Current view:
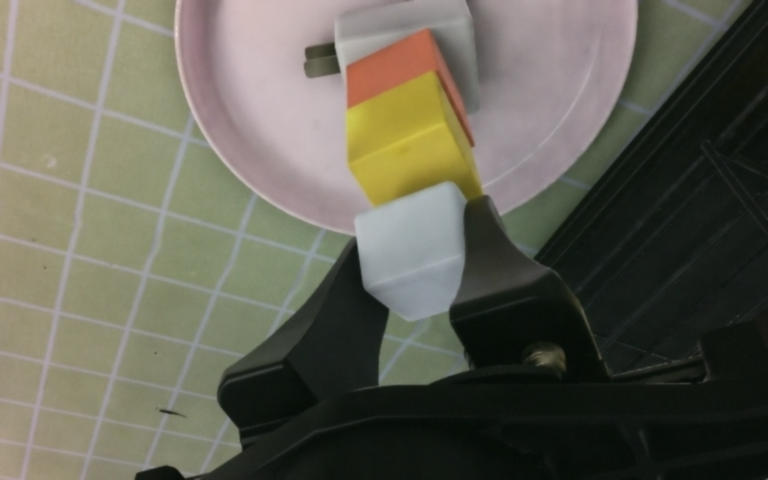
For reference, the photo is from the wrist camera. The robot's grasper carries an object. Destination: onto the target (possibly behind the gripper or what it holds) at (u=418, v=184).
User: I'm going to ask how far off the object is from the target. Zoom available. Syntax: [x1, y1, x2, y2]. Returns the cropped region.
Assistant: [270, 50, 550, 330]
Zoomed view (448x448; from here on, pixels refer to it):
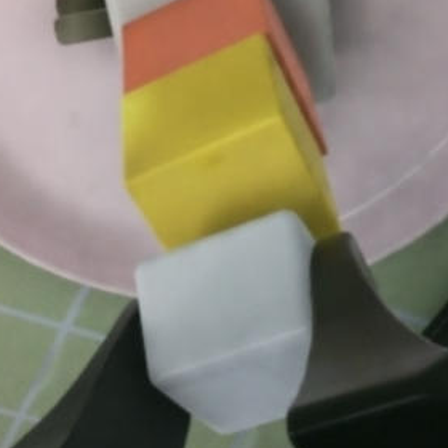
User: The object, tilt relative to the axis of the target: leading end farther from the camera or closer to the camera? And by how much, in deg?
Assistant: Closer, 21.7°
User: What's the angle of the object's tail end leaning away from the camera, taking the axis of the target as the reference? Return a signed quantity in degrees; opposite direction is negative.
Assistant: 21.7
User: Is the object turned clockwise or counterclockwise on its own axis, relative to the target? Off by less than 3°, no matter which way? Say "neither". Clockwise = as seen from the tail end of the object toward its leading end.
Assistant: neither
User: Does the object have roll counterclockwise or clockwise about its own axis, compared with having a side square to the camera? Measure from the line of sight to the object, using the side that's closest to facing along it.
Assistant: Counterclockwise
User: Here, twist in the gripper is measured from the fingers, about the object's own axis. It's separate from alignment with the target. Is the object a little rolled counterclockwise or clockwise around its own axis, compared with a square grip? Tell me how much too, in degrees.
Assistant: Counterclockwise, 0.1°
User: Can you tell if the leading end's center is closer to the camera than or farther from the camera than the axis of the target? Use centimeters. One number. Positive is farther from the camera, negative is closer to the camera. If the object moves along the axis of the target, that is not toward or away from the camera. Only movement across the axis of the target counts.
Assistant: 0.60
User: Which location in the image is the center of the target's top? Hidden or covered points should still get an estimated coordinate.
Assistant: (237, 215)
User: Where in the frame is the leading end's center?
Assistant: (242, 267)
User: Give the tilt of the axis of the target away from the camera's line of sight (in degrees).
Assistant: 36.4°
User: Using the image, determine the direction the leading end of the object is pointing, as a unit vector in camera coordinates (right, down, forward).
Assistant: [-0.14, -0.87, 0.47]
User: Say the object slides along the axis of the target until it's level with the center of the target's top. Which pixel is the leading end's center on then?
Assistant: (237, 239)
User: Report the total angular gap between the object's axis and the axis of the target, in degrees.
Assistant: 21.7°
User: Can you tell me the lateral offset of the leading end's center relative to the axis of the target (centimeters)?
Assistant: 0.61 cm
